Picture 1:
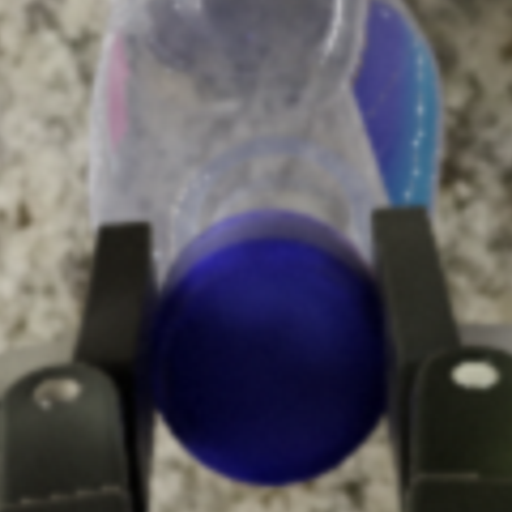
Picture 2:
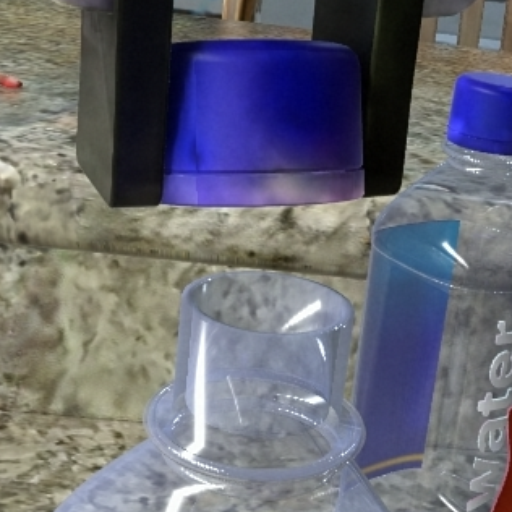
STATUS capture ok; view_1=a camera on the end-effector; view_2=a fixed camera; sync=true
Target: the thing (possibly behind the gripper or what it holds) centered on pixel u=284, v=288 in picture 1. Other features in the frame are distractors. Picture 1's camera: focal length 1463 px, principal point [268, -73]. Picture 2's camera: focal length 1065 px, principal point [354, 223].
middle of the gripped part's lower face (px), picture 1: [270, 323]
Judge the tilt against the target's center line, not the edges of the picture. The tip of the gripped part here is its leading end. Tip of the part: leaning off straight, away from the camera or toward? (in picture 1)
Away
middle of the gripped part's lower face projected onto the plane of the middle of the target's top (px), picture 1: [265, 273]
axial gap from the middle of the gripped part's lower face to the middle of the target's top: 15.1 mm
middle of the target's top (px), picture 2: [268, 301]
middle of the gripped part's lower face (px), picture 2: [255, 198]
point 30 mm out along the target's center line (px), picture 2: [289, 99]
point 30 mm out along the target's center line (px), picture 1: [297, 398]
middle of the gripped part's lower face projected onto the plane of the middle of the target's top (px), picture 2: [246, 296]
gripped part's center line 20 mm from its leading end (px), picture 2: [252, 55]
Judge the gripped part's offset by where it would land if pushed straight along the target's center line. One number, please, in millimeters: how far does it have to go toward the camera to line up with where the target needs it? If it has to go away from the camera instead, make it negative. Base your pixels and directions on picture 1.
-2.8 mm
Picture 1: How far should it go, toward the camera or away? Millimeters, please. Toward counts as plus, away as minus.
-2.8 mm
